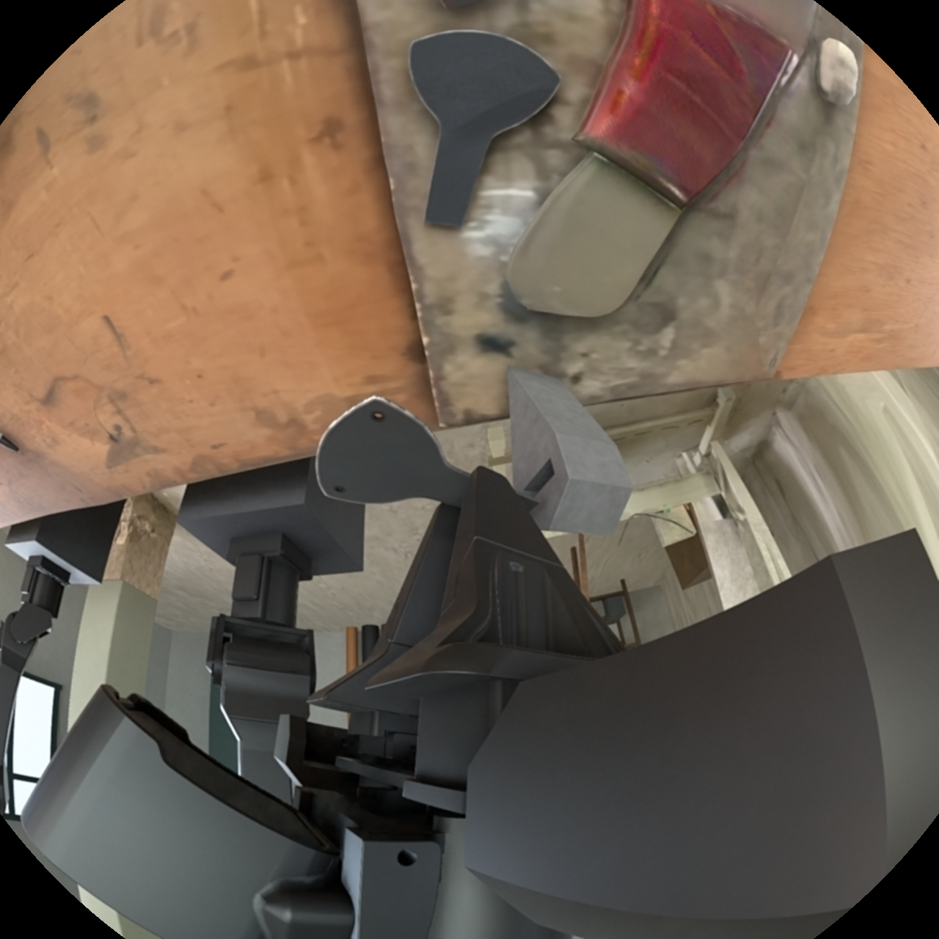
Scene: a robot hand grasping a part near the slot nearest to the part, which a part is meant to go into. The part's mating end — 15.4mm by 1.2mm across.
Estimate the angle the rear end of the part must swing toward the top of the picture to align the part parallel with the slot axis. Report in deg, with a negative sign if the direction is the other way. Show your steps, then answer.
Leading end at (528, 511)
50 mm back along its center line: (393, 468)
If it were straight, that would be at (385, 494)
The difference has a component of 27.0 px toward the top of the picture
At about 3.3 px/mm, that's 27.0 / 3.3 = 8.2 mm
Its rear end leans asin(8.2 / 50) = 9° that way, so its leading end points toward the bottom of the picture
So: -9

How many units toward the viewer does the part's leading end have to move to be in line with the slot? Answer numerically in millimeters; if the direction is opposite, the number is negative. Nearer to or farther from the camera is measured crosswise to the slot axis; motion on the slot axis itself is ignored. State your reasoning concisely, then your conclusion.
Leading end at (528, 511), slot at (537, 482)
Gap along the axis ≈ 5.0 mm
Pushed straight in, it lands at (540, 512)
Its miss has a component of 6.4 px toward the viewer
Scale that way ≈ 1.43 px/mm
Offset = 6.4 / 1.43 = 4.5 mm
So: -4.5

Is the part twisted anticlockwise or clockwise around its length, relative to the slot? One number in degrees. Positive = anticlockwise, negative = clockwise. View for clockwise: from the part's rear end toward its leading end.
0

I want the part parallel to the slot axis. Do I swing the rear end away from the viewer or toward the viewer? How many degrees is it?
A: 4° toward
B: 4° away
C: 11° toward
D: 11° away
B
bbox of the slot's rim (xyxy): [522, 457, 554, 506]
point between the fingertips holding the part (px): (470, 493)
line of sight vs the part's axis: 57°
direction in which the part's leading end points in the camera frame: [0.87, 0.30, 0.40]
